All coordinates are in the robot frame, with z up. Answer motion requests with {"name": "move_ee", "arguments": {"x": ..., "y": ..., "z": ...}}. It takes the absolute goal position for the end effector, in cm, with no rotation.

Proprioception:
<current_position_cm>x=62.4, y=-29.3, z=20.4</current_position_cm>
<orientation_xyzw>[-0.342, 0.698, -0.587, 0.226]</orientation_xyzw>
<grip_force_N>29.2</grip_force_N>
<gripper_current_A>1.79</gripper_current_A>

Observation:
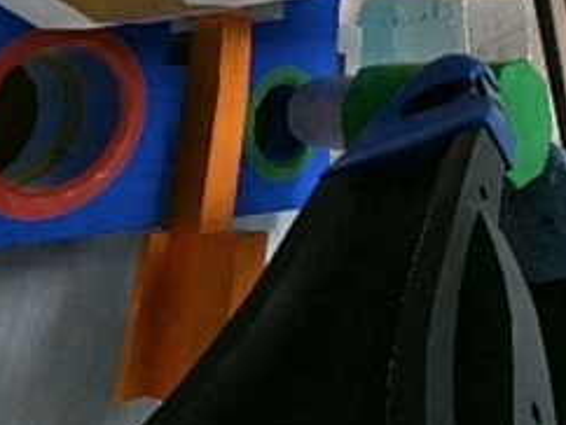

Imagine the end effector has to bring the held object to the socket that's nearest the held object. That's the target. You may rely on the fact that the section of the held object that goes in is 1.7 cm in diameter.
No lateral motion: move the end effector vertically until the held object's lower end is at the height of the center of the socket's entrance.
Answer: {"name": "move_ee", "arguments": {"x": 62.4, "y": -29.3, "z": 19.9}}
